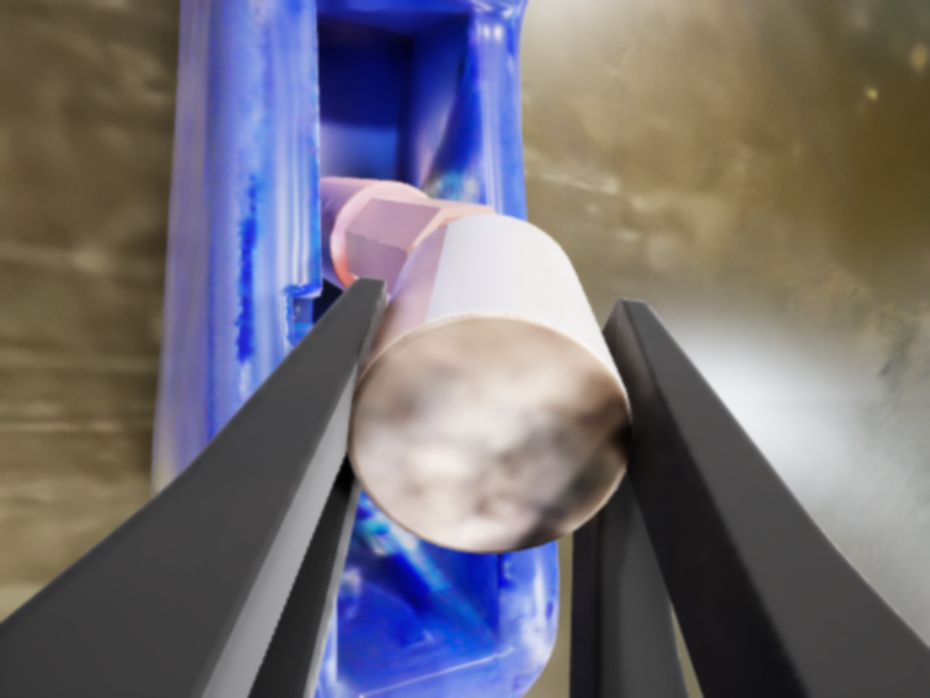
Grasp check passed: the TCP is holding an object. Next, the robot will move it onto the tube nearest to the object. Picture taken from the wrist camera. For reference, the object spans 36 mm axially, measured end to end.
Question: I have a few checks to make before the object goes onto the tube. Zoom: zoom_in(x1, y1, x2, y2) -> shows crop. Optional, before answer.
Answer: zoom_in(300, 0, 880, 580)
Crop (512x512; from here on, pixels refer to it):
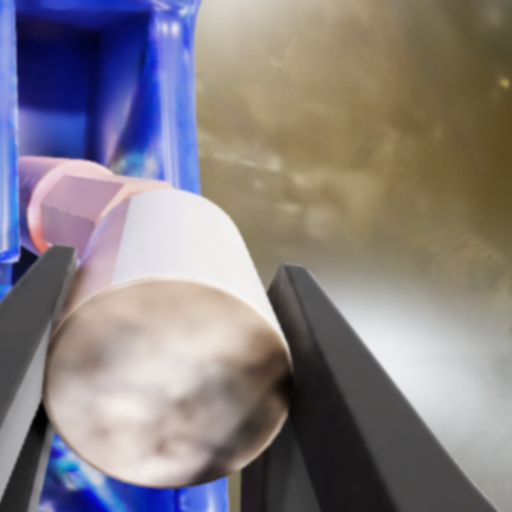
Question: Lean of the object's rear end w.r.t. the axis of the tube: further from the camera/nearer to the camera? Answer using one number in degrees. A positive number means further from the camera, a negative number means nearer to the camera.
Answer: -24
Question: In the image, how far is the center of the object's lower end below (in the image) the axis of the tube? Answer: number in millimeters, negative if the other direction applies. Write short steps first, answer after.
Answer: Leading end at (165, 268), tube at (147, 239)
Gap along the axis ≈ 8.2 mm
Pushed straight on, it lands at (142, 259)
Its miss has a component of 19.6 px toward the bottom of the picture
Scale that way ≈ 5.79 px/mm
Offset = 19.6 / 5.79 = 3.4 mm
Answer: 3.4
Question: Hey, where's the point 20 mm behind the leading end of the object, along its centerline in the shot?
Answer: (165, 324)
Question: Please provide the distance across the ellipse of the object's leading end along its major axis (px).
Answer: 161
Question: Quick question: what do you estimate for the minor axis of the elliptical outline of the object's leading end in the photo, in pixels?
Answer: 150
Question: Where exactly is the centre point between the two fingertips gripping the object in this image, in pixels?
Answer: (170, 286)
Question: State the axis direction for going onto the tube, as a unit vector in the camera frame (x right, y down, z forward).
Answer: [-0.45, -0.26, 0.85]
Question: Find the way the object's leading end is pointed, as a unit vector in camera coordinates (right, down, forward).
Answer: [0.03, -0.42, 0.90]
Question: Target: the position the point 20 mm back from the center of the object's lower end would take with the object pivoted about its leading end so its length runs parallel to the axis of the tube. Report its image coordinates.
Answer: (239, 298)
